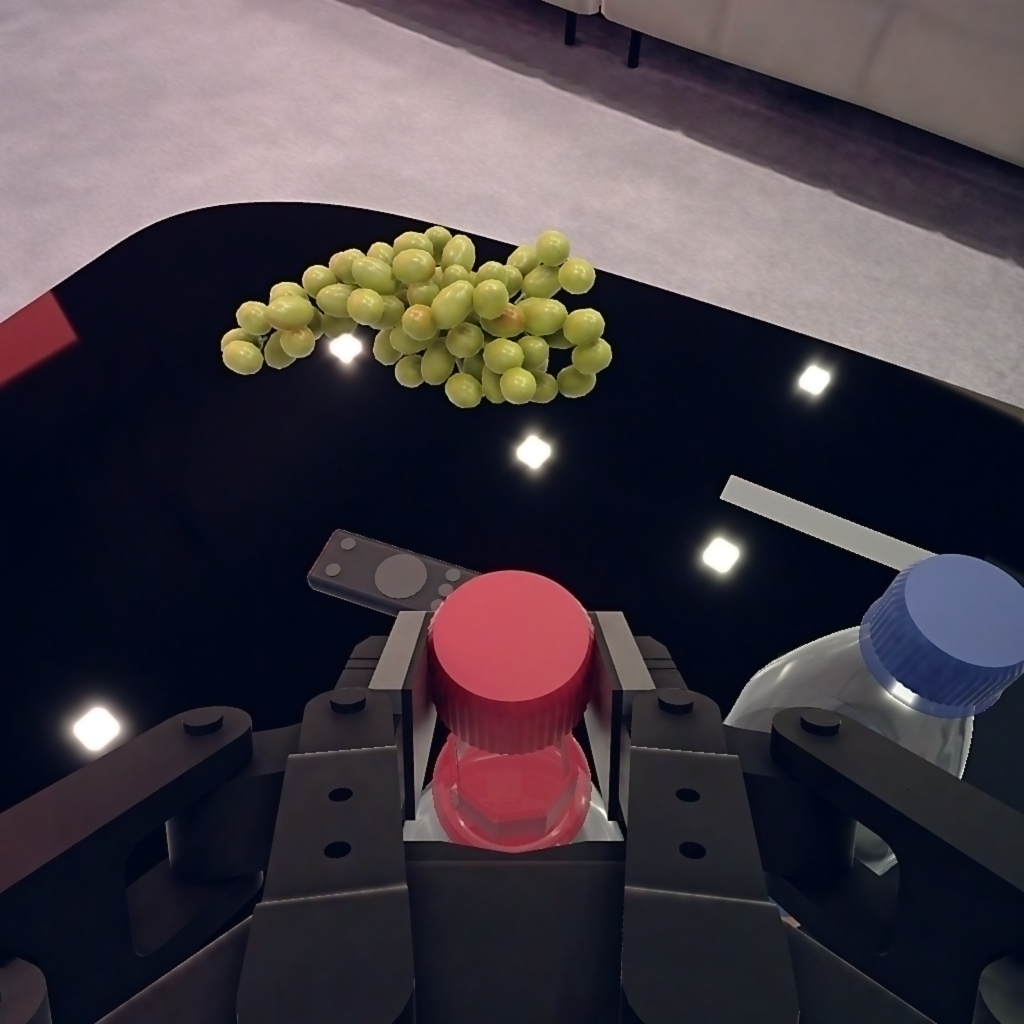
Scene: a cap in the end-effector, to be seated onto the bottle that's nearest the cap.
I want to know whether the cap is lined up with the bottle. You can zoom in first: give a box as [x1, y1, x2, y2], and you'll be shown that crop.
[330, 580, 720, 970]
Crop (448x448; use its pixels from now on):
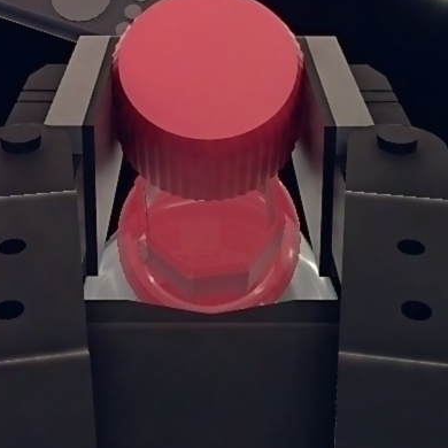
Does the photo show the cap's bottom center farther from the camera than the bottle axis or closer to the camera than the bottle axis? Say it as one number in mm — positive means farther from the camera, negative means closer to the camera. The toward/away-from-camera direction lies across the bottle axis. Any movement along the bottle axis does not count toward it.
+13
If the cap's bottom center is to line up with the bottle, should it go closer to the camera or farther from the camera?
closer
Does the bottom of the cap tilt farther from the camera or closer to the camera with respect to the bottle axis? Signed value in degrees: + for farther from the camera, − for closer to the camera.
-6
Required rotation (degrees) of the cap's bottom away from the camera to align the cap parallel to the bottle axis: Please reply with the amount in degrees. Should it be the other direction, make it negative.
+6
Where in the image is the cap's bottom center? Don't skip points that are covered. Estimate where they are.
(207, 114)
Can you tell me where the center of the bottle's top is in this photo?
(209, 201)
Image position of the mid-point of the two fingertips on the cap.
(207, 105)
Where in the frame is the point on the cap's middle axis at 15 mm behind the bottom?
(208, 63)
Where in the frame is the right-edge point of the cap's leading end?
(300, 115)
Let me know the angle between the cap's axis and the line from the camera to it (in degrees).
31 degrees
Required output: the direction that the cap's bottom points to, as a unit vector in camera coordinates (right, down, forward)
[0.00, 0.67, 0.74]
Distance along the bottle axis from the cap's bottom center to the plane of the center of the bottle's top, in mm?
5 mm
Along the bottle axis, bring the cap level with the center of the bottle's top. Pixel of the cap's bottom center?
(207, 127)
